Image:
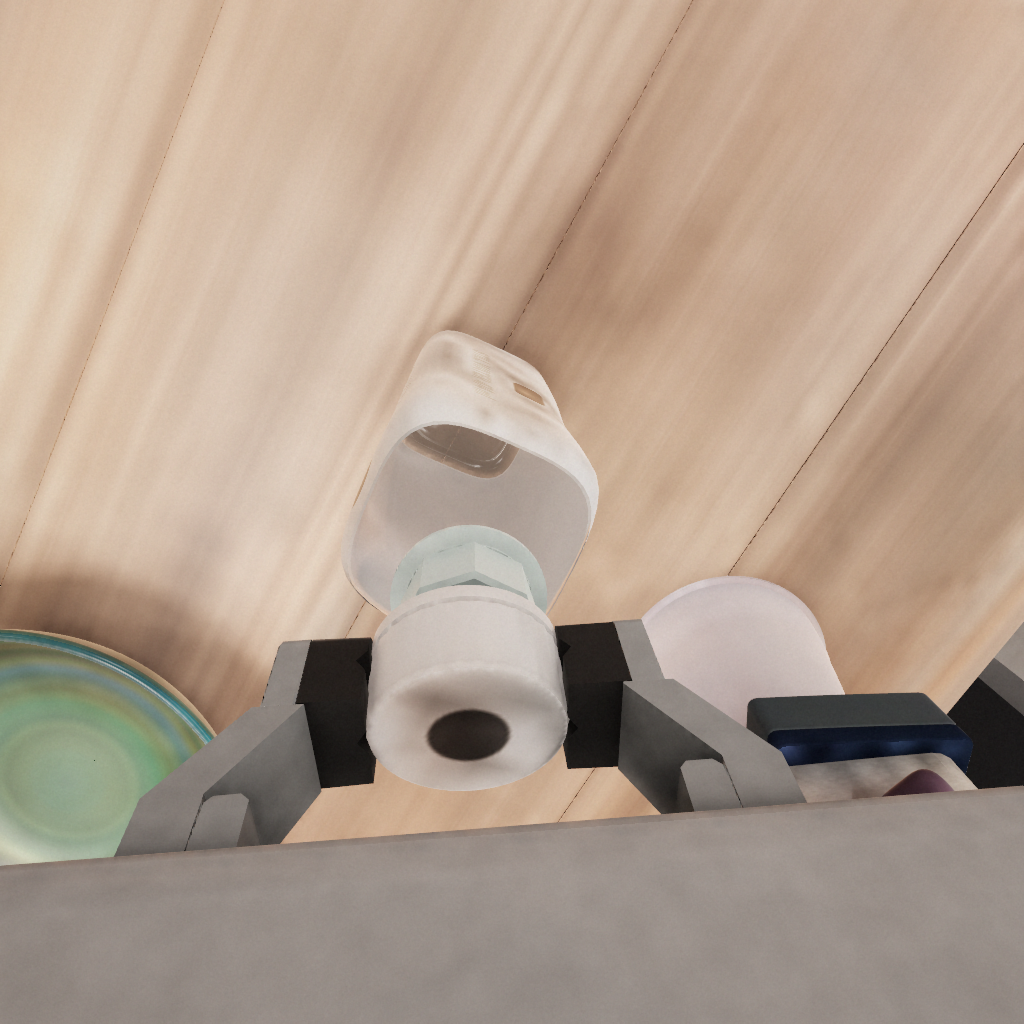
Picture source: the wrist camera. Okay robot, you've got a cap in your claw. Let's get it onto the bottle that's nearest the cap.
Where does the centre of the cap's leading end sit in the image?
(465, 650)
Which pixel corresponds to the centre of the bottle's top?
(469, 638)
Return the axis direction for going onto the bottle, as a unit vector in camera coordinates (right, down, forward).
[-0.05, -0.33, 0.94]
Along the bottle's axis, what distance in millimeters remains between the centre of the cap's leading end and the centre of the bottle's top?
5.1 mm
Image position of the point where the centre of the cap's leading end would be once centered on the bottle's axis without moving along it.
(469, 652)
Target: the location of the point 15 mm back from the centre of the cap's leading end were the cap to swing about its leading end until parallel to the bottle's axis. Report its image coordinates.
(464, 699)
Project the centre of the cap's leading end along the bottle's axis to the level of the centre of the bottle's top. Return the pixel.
(465, 636)
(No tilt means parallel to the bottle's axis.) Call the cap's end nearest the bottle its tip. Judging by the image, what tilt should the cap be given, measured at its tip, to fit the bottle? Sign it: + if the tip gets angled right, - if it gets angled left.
2.0°
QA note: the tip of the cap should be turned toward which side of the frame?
Right
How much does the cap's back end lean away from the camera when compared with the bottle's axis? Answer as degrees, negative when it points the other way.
18.4
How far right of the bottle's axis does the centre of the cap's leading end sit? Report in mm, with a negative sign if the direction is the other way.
-0.7
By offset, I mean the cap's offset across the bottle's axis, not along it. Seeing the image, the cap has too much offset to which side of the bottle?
The left
